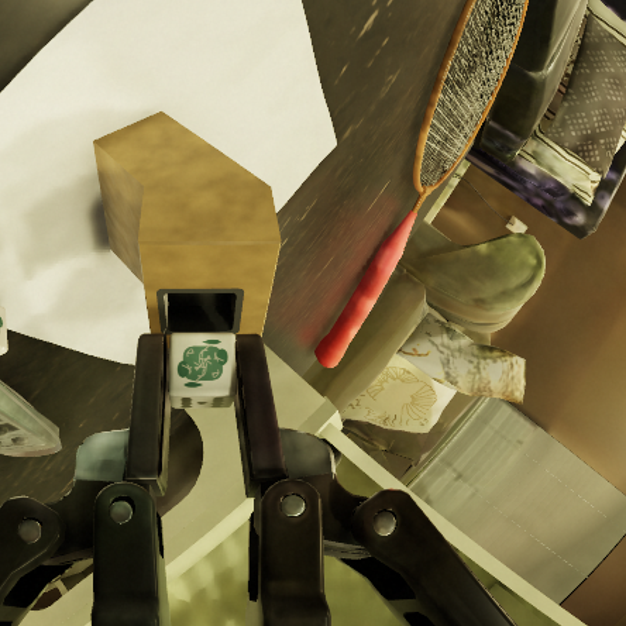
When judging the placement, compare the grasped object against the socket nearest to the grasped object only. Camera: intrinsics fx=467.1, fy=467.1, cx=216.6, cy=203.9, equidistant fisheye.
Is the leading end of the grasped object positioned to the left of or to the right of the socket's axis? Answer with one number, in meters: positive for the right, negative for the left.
0.0003

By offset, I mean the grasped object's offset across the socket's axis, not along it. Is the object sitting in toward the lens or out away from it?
in

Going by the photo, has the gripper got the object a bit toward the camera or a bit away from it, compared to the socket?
A bit toward the camera, 6.0 mm.

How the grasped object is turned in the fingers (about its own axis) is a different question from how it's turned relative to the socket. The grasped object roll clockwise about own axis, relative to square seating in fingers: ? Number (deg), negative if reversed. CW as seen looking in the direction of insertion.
1

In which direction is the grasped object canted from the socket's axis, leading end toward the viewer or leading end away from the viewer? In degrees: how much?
toward, 11°
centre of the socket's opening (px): [200, 313]
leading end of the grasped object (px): [201, 342]
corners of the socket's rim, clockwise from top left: [163, 292], [237, 292], [232, 331], [167, 331]
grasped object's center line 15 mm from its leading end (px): [202, 398]
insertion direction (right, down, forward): [-0.04, -0.68, 0.73]
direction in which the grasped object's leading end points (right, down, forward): [-0.03, -0.81, 0.59]
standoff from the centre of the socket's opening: 0.0130 m
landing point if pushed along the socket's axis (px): [200, 301]
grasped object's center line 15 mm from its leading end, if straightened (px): [203, 395]
